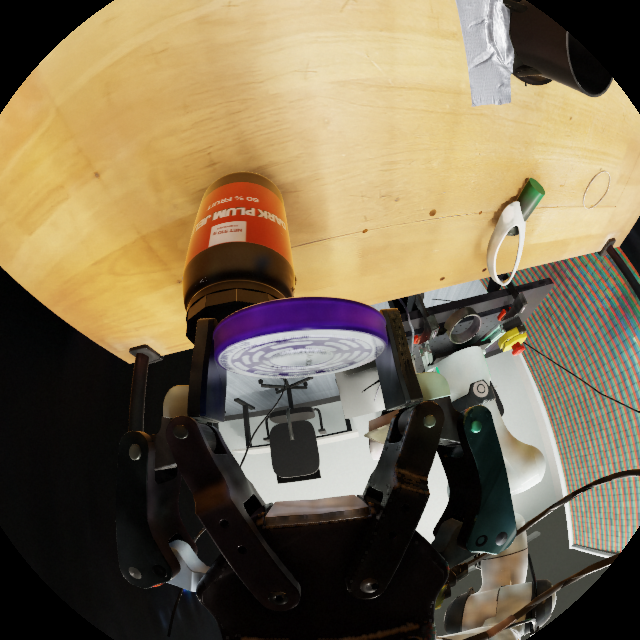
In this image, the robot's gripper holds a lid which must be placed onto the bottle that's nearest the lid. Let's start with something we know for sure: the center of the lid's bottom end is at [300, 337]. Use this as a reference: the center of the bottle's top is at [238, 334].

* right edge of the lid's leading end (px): [379, 334]
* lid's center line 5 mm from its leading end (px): [301, 350]
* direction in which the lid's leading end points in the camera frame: [-0.10, -0.91, 0.40]
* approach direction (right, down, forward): [-0.18, -0.83, 0.53]
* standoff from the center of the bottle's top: 24.8 mm
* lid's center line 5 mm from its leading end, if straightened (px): [302, 349]
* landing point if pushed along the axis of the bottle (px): [292, 288]
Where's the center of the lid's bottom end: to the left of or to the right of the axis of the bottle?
right
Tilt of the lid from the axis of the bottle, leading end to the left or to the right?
right
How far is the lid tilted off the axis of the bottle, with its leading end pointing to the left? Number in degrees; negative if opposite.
-3
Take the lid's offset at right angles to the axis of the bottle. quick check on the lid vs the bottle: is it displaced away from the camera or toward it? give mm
toward the camera, 35.9 mm
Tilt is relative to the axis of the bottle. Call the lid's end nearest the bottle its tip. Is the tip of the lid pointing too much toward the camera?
Yes
